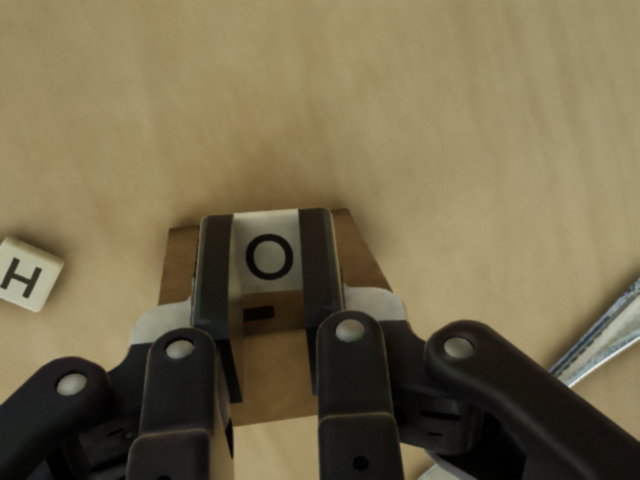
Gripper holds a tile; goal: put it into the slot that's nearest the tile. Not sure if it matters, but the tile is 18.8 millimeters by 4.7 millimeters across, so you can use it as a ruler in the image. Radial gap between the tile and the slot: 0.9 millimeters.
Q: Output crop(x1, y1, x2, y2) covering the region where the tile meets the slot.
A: crop(130, 170, 430, 470)
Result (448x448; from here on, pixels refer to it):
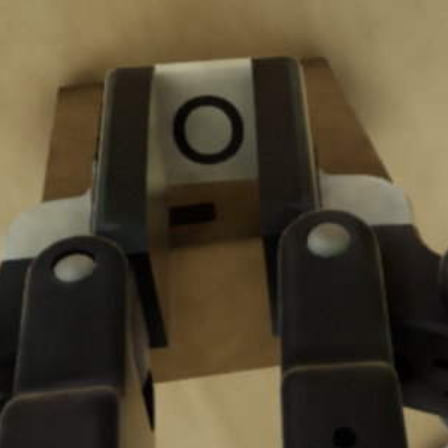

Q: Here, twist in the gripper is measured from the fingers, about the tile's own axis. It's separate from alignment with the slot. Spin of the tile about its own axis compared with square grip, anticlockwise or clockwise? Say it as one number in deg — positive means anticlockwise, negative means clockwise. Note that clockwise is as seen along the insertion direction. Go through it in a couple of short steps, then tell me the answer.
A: Across its leading end, its midline runs from (154, 181) to (272, 172)
Square in the fingers, that would run from (153, 182) to (272, 172)
So it's rolled about 1° clockwise
Answer: -1

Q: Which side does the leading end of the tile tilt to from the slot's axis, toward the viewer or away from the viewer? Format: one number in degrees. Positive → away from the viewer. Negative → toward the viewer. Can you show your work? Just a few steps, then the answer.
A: If it were straight, the tile would be seen about 65° from end-on
It's seen about 66° from end-on
Its rear end leans 66 - 65 = 1° away from the viewer, so its leading end points toward the viewer
Answer: -1

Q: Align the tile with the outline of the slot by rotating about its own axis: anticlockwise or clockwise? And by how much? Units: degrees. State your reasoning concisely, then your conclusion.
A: Across its leading end, its midline runs from (154, 181) to (272, 172)
Matched to the slot, that would run from (153, 184) to (272, 170)
So it's rolled about 6° clockwise
Answer: 6° anticlockwise

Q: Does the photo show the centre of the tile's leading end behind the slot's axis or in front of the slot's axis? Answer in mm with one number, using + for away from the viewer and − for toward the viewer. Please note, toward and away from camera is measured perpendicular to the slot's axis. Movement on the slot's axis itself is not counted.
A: 1.4

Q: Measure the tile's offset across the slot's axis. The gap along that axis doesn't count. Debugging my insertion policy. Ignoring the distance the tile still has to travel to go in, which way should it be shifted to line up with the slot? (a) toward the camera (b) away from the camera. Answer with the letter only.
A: a

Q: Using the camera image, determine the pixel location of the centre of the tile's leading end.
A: (213, 177)

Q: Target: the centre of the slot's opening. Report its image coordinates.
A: (150, 219)

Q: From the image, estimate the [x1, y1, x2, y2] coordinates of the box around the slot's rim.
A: [84, 201, 217, 237]

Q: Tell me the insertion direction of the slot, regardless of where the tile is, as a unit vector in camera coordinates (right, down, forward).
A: [0.07, 0.93, 0.37]

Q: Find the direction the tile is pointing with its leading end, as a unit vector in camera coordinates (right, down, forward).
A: [0.07, 0.93, 0.36]

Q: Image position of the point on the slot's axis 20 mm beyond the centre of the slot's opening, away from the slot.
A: (135, 101)

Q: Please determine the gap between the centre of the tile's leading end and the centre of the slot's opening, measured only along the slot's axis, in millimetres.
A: 5.3

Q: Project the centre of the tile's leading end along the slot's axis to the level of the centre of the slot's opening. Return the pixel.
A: (216, 207)
